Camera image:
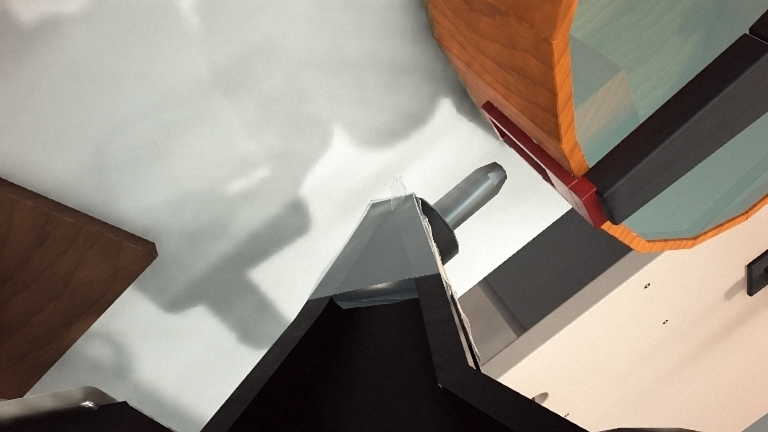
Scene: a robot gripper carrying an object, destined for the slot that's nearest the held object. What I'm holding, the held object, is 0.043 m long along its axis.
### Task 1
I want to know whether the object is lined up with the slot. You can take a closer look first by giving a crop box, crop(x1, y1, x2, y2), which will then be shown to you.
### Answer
crop(370, 50, 590, 270)
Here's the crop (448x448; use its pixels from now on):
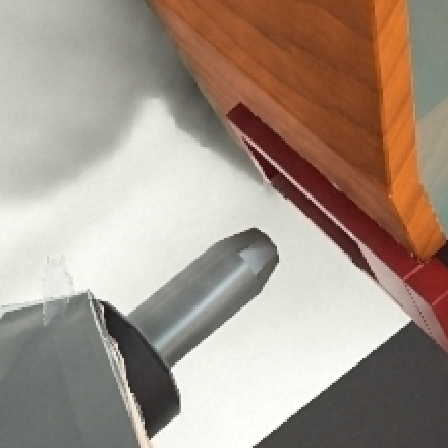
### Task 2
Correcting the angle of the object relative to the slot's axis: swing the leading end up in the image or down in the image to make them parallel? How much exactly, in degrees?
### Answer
0°
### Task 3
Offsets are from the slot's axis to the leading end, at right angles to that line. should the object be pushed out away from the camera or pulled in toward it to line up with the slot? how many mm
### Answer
pushed out away from the camera, 13 mm
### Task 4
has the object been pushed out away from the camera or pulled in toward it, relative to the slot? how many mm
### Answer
pulled in toward the camera, 13 mm
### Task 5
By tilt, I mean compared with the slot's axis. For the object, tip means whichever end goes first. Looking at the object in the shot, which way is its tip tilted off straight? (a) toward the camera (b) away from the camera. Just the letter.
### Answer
b
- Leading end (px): (265, 243)
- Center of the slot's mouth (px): (309, 208)
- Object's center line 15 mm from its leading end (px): (174, 319)
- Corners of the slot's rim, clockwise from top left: (245, 138), (354, 241), (377, 281), (271, 179)
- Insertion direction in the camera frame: [0.75, -0.65, -0.12]
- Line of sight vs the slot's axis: 83°
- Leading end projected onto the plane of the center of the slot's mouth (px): (319, 198)
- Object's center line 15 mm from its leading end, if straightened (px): (171, 322)
